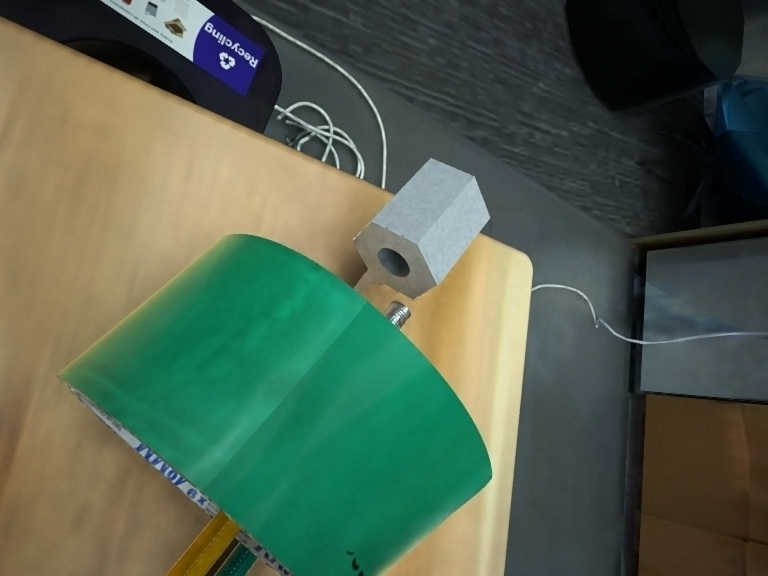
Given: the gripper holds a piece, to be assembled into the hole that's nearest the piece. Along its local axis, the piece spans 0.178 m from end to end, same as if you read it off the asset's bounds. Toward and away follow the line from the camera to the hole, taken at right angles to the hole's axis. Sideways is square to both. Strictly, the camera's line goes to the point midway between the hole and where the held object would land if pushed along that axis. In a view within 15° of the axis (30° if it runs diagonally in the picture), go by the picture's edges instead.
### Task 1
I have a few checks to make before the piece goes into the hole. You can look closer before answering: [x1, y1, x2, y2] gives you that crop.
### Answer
[330, 210, 490, 370]
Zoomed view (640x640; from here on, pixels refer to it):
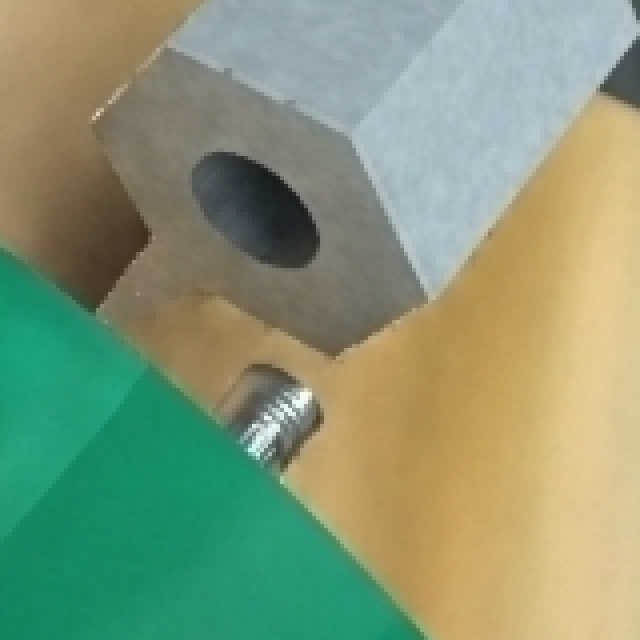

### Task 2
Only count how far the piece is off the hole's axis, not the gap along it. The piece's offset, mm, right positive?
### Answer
11.5 mm

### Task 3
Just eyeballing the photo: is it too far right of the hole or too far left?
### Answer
It's too far right.

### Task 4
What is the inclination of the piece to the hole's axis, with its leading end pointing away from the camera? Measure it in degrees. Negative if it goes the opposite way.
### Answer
1

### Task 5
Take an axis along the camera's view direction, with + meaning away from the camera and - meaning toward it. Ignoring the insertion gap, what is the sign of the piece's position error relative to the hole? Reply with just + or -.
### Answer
+
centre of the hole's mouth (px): (254, 210)
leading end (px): (282, 398)
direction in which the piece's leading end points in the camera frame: [0.56, -0.65, 0.51]
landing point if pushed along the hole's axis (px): (332, 335)
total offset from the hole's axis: 13.5 mm
